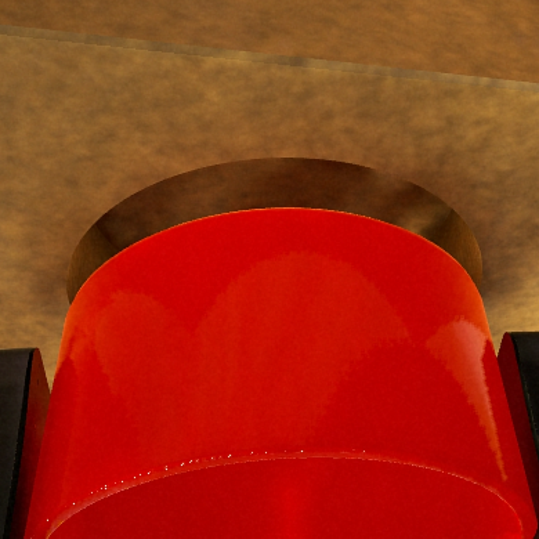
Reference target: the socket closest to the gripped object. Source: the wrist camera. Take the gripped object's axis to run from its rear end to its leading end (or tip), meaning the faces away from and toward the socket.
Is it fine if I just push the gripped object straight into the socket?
Yes. It's lined up and straight, so slide it straight in.
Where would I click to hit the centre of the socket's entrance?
[278, 293]
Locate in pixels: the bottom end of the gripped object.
[277, 329]
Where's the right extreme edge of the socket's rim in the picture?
[480, 284]
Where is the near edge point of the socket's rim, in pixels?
[274, 157]
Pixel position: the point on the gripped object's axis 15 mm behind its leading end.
[280, 426]
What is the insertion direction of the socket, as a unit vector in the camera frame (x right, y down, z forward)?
[-0.08, -0.71, 0.70]
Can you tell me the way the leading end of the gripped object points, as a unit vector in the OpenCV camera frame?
[-0.08, -0.70, 0.71]
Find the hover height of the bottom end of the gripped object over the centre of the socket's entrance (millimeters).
6
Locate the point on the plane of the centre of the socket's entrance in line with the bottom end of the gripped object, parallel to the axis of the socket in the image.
[276, 293]
